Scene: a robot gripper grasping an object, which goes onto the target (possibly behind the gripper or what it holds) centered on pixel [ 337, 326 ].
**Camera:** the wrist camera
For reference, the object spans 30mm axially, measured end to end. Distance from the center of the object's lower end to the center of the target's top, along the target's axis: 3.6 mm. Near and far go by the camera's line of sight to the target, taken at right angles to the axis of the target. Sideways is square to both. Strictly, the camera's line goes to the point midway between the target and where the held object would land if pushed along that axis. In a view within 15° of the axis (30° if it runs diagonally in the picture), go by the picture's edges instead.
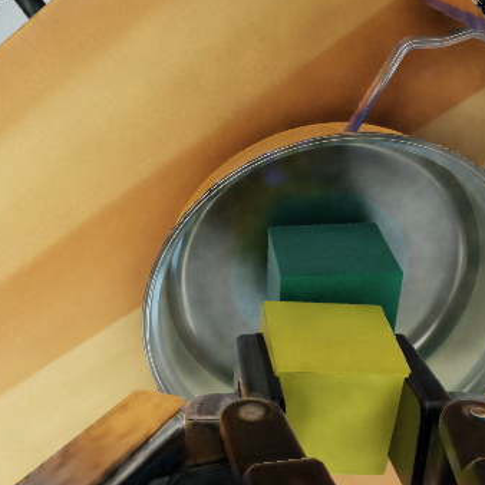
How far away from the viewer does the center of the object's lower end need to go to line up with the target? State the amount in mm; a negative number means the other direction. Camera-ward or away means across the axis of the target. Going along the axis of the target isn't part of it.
-2.6

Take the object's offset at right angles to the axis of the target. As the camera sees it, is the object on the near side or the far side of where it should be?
the far side

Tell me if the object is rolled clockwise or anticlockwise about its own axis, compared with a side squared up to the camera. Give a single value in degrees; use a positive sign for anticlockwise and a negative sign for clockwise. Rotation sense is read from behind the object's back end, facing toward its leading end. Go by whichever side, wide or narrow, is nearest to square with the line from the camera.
-21

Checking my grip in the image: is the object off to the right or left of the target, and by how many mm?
Left, 7.8 mm

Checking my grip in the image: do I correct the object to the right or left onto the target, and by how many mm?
Right, 7.8 mm

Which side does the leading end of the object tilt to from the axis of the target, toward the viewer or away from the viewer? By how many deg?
0 degrees

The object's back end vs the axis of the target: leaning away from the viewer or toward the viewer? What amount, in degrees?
0 degrees

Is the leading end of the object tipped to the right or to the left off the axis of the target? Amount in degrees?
0 degrees

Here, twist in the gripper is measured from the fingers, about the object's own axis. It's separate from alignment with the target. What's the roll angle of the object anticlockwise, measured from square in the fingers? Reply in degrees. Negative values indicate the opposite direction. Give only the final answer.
-3

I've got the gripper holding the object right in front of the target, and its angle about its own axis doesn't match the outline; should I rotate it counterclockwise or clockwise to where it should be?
Rotate it 6° counterclockwise.

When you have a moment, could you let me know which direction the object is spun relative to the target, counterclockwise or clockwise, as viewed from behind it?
Clockwise
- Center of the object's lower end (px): [312, 351]
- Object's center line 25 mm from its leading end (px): [329, 414]
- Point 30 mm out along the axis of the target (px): [362, 399]
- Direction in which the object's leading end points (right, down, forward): [-0.02, -0.59, 0.81]
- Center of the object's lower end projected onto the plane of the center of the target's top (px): [310, 343]
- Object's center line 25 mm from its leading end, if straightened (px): [329, 413]
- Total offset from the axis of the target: 8.2 mm
